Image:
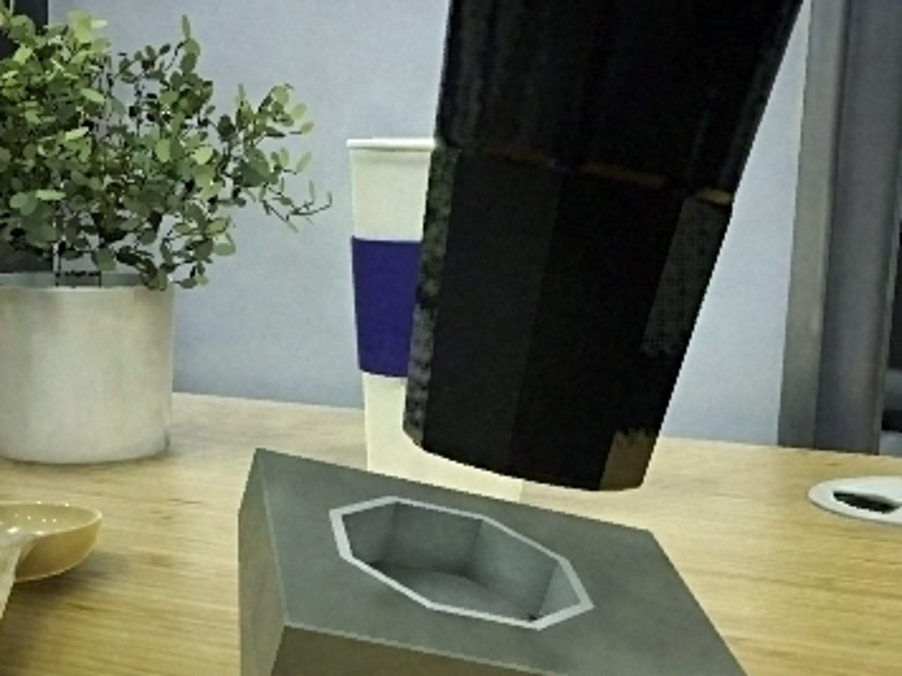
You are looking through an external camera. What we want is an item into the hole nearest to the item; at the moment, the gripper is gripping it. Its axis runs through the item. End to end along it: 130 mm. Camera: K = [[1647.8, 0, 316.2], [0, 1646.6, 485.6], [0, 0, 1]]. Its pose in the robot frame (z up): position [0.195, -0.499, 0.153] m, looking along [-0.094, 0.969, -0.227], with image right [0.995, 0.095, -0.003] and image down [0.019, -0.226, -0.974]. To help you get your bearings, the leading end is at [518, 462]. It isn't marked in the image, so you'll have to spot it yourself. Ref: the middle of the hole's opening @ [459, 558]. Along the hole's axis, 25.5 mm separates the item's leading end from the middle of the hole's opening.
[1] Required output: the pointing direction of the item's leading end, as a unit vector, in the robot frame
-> [-0.20, -0.07, -0.98]

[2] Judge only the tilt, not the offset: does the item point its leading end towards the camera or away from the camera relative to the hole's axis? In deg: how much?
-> Towards, 10°

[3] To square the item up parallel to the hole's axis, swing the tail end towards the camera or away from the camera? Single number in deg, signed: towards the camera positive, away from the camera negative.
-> 10

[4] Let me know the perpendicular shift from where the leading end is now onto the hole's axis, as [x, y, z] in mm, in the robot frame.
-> [-5.8, -1.5, 1.5]

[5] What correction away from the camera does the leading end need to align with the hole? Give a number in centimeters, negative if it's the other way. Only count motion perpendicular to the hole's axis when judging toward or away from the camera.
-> -0.20

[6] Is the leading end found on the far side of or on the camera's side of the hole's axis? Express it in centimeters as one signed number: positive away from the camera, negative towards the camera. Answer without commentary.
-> 0.20

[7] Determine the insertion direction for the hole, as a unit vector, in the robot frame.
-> [-0.27, 0.12, -0.95]

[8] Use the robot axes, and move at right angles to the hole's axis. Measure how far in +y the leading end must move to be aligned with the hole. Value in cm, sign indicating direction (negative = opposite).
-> -0.15
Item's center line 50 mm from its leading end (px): [570, 240]
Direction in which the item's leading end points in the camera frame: [-0.20, 0.96, 0.18]
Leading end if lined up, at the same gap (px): [492, 457]
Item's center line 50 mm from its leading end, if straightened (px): [589, 249]
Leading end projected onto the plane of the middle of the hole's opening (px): [485, 563]
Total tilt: 12°
